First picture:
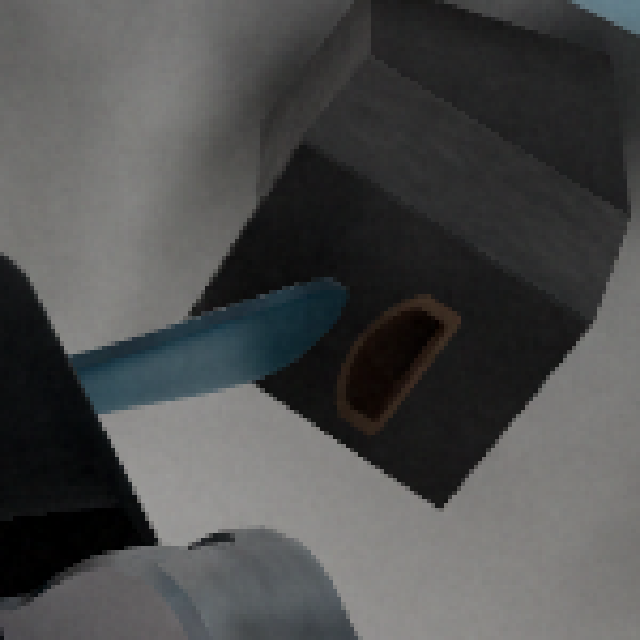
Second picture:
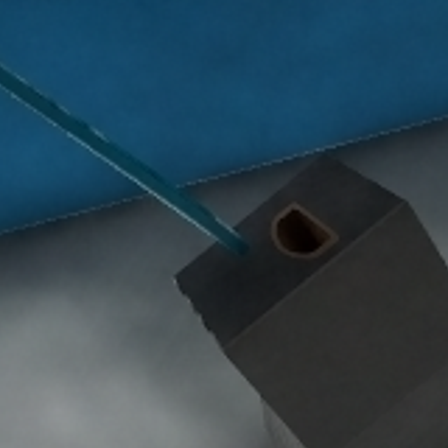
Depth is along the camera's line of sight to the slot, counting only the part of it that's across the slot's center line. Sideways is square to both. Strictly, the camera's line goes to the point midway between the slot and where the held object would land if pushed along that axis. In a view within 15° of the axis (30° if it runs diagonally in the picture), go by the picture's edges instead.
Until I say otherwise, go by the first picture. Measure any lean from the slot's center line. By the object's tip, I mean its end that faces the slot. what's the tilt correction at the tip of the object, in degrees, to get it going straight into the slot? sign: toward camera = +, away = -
+10.7°
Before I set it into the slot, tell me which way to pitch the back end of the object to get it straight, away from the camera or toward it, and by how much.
Away from the camera by 10.7°
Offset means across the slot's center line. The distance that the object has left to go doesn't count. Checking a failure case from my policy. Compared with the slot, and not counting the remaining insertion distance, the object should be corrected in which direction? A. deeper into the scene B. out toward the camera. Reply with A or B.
A
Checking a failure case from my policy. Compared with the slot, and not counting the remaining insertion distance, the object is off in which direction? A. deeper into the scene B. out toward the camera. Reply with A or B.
B
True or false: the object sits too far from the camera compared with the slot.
False
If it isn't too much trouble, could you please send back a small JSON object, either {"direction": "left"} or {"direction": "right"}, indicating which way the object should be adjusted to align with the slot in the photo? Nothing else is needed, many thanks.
{"direction": "right"}
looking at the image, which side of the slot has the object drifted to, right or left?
left
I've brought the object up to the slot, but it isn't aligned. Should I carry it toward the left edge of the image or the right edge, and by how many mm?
The right edge, 8.1 mm
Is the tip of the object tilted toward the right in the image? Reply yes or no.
yes
